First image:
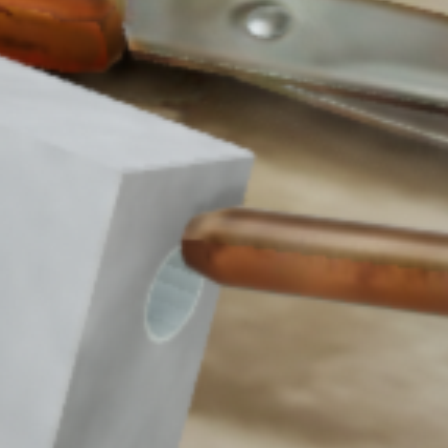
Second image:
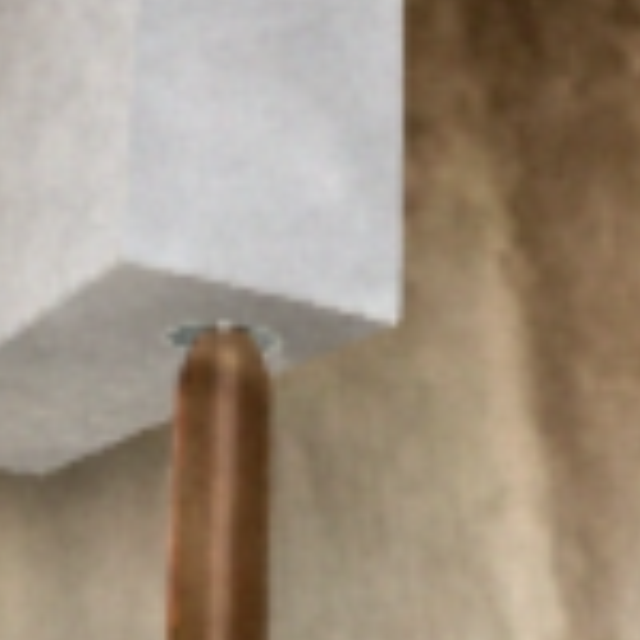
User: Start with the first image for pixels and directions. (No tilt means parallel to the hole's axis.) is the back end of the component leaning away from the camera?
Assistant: no

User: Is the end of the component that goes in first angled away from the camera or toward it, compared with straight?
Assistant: away

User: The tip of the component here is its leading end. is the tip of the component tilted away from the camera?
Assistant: yes

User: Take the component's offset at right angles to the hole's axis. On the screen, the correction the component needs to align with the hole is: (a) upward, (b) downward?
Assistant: (b) downward

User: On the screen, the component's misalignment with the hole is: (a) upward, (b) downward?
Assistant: (a) upward

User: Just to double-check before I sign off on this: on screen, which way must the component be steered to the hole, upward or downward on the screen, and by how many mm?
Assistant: Downward, 5.8 mm

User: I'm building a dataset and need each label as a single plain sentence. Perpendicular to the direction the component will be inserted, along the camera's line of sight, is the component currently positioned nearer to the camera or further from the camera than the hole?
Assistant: It is positioned nearer to the camera.

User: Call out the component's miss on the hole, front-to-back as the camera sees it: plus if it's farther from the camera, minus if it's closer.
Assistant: -5.2 mm

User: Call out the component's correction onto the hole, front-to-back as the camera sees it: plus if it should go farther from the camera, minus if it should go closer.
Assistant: +5.2 mm

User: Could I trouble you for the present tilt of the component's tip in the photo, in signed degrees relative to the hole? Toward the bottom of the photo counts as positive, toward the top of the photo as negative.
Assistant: +11°

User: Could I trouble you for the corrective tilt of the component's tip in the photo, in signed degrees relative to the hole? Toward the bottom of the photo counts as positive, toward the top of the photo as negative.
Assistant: -11°
